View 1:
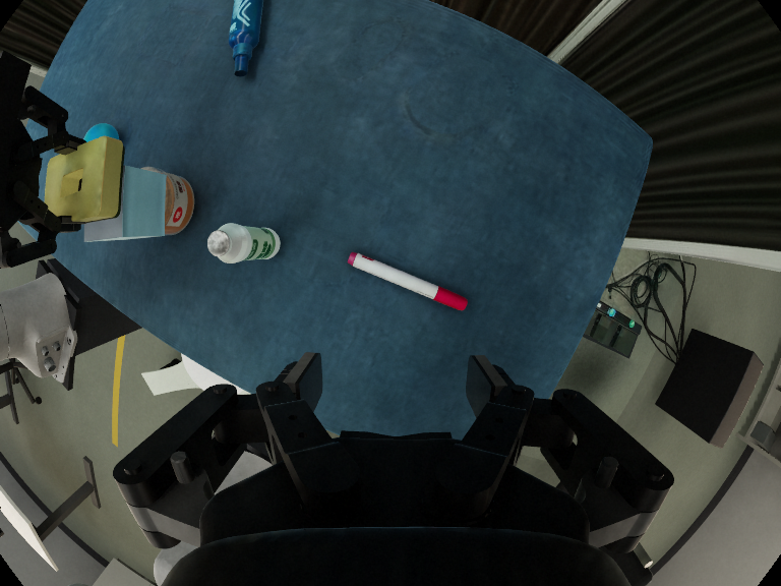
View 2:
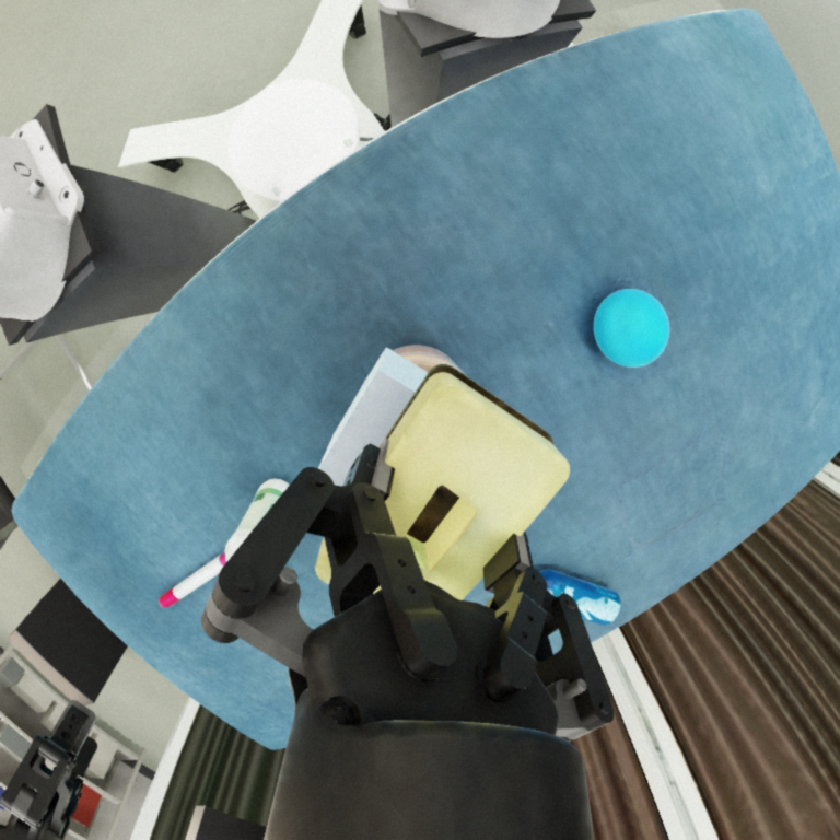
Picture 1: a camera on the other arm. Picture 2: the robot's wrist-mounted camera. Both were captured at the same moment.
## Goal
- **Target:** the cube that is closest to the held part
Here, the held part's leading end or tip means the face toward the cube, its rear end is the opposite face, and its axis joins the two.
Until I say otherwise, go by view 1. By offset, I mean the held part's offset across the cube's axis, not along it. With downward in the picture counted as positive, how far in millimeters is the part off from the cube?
-15.5 mm
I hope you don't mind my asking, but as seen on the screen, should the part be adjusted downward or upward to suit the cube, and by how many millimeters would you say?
Downward, 15.5 mm
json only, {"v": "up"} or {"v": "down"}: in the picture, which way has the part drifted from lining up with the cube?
{"v": "up"}
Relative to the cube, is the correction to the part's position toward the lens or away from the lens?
Toward the lens
